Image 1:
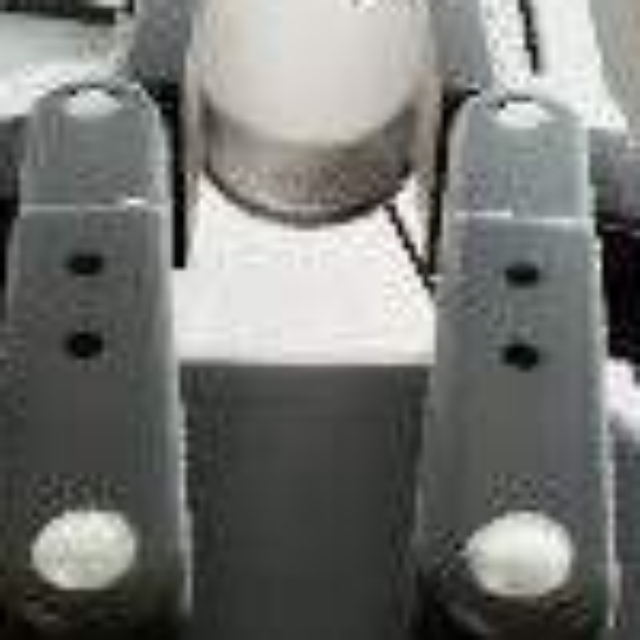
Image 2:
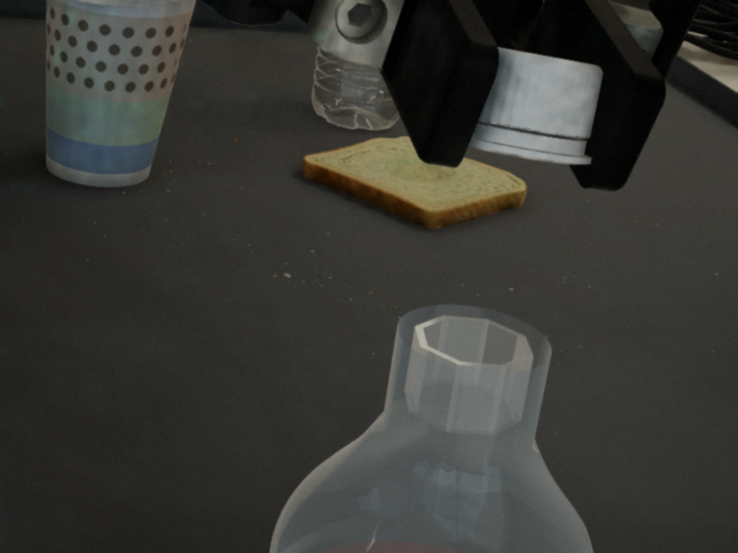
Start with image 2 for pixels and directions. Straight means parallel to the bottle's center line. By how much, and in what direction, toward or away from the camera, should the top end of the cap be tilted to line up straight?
14° toward the camera
